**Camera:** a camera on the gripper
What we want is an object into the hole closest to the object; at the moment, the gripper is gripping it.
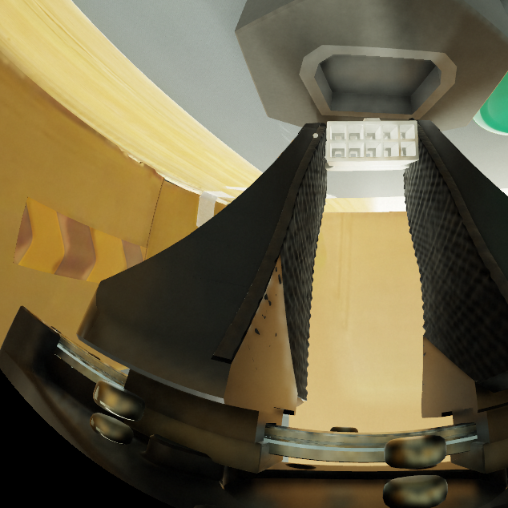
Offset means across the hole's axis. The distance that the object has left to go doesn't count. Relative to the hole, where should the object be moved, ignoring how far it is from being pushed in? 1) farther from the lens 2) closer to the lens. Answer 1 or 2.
2
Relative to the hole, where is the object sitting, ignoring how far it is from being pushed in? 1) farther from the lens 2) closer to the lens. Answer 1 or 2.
1
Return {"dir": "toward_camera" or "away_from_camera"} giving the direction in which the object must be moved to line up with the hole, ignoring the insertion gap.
{"dir": "toward_camera"}
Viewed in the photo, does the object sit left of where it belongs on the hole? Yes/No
Yes
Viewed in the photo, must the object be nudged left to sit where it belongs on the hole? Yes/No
No
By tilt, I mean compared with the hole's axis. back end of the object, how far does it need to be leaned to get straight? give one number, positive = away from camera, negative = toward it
-15°
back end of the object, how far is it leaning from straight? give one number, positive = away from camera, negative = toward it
+15°
